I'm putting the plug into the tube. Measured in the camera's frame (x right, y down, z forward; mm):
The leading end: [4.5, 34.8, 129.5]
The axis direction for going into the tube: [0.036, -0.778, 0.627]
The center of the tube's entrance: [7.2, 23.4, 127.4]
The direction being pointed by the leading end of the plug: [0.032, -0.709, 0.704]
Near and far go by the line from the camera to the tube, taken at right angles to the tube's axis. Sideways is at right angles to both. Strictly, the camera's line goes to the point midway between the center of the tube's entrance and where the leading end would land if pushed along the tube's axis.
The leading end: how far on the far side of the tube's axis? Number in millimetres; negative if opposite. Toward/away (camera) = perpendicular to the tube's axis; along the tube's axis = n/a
8.7

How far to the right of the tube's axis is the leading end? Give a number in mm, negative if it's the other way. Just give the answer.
-2.7

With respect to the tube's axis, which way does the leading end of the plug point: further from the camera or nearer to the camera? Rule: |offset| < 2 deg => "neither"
further

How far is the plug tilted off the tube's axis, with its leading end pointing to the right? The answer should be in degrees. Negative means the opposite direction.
0
